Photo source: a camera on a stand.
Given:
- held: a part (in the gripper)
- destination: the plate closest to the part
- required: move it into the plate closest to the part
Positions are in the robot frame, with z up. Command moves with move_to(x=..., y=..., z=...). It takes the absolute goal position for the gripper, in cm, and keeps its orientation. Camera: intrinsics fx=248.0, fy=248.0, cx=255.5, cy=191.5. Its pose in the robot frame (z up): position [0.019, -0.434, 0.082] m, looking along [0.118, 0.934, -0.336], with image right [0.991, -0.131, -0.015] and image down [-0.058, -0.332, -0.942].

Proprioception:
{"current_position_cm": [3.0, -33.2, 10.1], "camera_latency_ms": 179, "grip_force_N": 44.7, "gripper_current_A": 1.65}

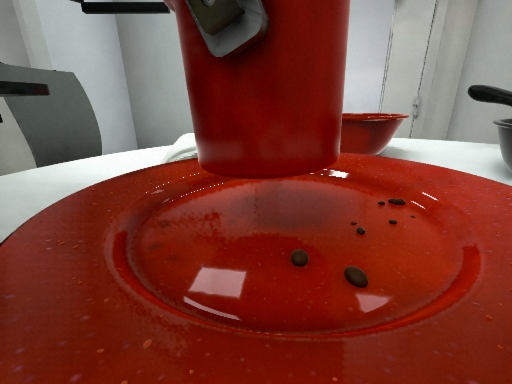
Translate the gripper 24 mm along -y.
move_to(x=3.0, y=-35.6, z=10.1)
